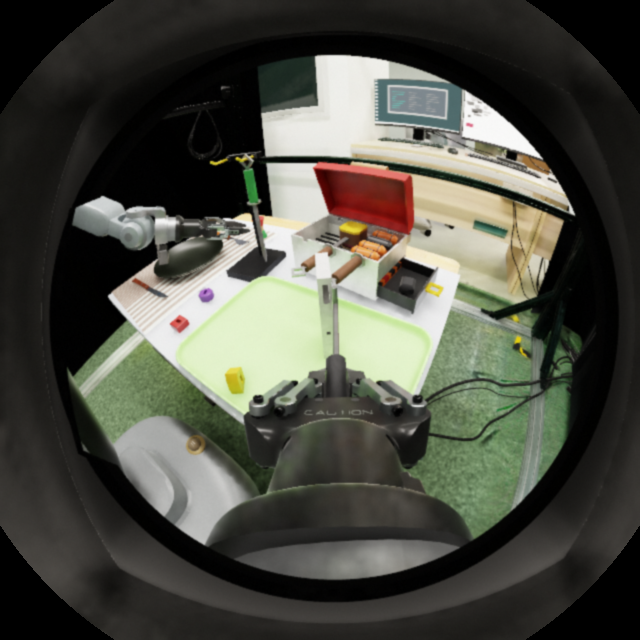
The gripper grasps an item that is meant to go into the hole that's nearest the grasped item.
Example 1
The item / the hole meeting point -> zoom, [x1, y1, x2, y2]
[270, 280, 380, 390]
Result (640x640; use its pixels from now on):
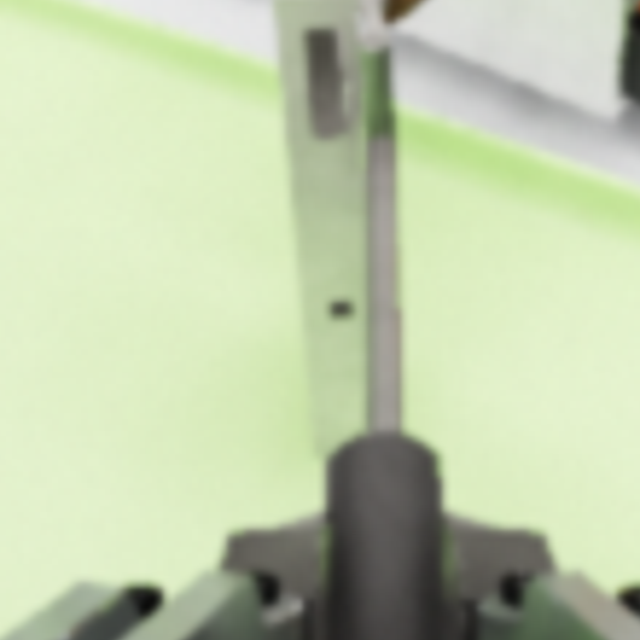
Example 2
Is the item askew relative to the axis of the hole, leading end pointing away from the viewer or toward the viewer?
Away
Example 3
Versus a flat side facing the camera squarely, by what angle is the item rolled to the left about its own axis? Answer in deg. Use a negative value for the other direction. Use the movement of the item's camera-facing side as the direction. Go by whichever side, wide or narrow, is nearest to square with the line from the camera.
3
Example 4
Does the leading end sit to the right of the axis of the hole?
Yes
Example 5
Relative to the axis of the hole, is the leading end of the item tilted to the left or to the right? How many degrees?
Right, 5°
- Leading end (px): (378, 89)
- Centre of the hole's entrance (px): (326, 85)
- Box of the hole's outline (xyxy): [304, 27, 348, 138]
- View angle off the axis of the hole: 39°
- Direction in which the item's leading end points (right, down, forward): [0.04, -0.64, 0.77]
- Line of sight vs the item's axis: 35°
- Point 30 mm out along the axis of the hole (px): (338, 186)
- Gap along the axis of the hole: 3.1 mm
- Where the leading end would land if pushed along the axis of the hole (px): (377, 79)
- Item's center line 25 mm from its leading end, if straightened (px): (391, 173)
